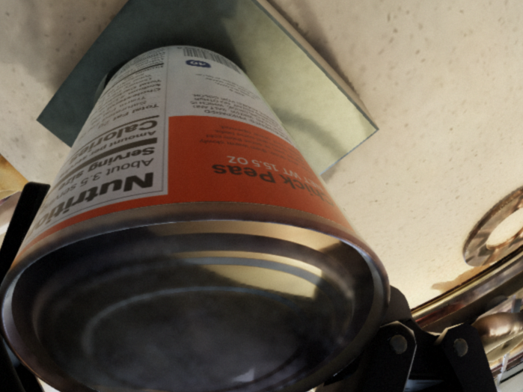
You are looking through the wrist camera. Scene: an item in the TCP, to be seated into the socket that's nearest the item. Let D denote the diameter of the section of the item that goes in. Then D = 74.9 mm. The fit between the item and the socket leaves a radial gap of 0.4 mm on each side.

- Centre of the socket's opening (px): [167, 124]
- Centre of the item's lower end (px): [180, 126]
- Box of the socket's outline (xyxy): [93, 51, 246, 182]
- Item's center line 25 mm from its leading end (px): [181, 153]
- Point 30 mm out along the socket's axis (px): [156, 164]
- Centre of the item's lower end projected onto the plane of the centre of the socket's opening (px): [182, 115]
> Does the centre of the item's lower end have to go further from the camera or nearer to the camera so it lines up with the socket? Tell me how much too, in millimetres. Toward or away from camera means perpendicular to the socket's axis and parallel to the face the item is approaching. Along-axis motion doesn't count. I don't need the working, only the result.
7 mm further
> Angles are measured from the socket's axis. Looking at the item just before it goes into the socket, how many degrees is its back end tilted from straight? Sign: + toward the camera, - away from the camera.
+12°
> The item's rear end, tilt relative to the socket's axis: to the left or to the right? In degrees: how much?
6 degrees right
